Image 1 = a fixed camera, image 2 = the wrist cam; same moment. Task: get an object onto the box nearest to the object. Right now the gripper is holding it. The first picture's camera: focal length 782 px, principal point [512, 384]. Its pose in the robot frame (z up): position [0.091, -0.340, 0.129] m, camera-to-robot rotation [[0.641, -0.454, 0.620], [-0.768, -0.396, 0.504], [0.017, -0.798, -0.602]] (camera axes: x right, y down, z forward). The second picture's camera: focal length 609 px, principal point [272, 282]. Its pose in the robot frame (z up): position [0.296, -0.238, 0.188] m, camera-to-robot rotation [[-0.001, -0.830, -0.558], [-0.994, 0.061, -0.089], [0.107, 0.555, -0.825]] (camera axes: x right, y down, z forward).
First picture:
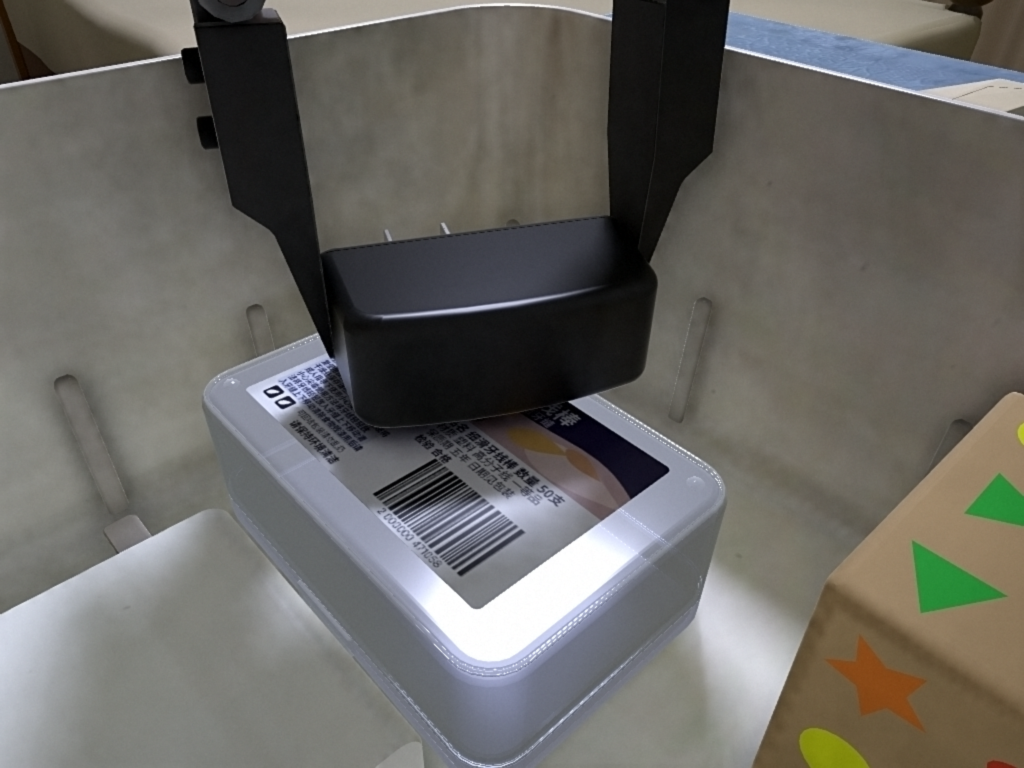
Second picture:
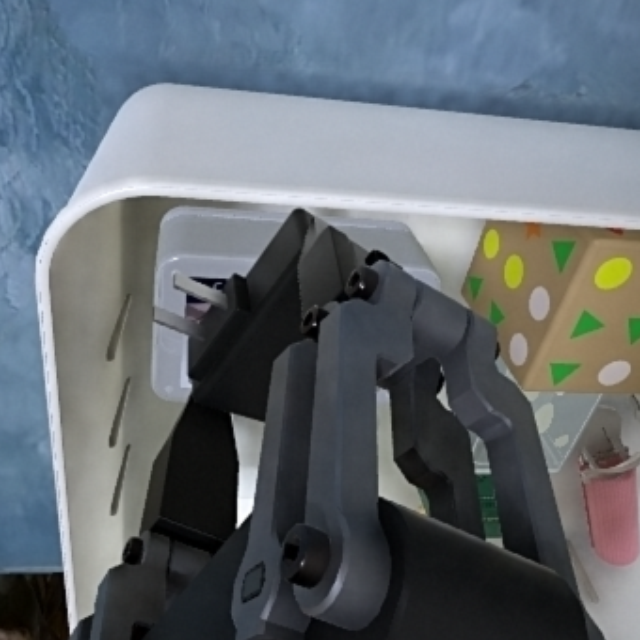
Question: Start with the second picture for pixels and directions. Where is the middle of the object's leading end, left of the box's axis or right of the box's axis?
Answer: left
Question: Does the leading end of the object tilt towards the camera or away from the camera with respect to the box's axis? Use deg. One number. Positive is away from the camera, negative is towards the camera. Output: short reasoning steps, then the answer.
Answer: If it were straight, the object would be seen about 36° from end-on
It's seen about 37° from end-on
Its rear end leans 37 - 36 = 1° away from the camera, so its leading end points towards the camera
Answer: -1
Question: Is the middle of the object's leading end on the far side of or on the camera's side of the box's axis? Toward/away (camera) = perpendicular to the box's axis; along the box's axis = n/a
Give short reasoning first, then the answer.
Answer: The second picture: leading end at [283, 302], box at [293, 340]
The first picture: leading end at [493, 368], box at [447, 429]
Let g be the gap along the axis, d the offset away from the second picture's camera, and s the offset to the right in the second picture
s ≈ -0.7 mm
In the second picture it looks -12.2 mm out along the axis: 0.64 g + 0.76 d = -12.2
In the first picture it looks 11.5 mm out along the axis: 0.76 g - 0.53 d - 0.37 s = 11.5
Solving: g = 2.3 mm, d = -18.0 mm
Answer: camera's side
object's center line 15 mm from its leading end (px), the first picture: [493, 304]
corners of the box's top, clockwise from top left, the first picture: [185, 382], [426, 283], [747, 483], [484, 696]
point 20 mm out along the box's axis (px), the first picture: [443, 338]
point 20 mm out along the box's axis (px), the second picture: [302, 382]
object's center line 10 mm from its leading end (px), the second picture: [287, 322]
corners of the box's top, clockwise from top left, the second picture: [155, 254], [449, 271], [402, 408], [150, 403]
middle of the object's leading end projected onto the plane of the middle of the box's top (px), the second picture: [282, 297]
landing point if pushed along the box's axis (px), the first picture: [493, 378]
